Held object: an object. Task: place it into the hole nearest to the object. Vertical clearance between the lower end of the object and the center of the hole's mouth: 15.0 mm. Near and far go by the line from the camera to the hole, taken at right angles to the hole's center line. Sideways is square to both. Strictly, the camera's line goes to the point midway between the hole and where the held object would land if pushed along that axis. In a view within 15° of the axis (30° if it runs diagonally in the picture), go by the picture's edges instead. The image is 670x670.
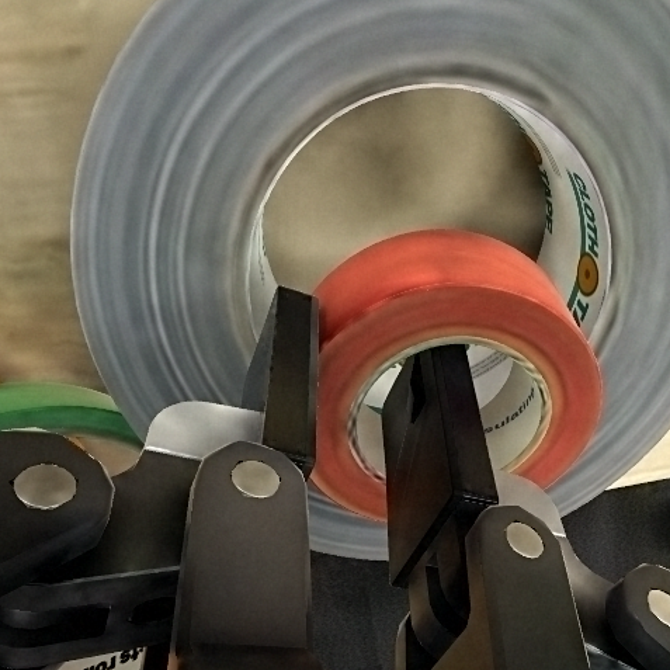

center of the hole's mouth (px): (434, 284)
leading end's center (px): (432, 359)
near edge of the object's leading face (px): (369, 243)
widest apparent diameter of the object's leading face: 283 px
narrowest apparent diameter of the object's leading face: 231 px
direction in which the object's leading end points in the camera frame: [-0.12, -0.58, 0.81]
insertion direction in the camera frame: [-0.14, -0.39, 0.91]
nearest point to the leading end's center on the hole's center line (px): (447, 307)
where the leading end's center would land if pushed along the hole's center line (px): (420, 332)
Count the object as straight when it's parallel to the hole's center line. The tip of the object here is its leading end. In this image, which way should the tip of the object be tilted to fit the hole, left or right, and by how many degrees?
Left, 6 degrees
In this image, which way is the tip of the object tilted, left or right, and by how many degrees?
Right, 6 degrees
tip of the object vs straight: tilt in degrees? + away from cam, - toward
-11°
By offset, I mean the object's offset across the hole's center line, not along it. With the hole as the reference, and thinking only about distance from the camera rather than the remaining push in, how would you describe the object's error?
Further from the camera than the target
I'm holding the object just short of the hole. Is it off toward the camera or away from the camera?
It's off away from the camera.
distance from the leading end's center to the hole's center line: 10.7 mm
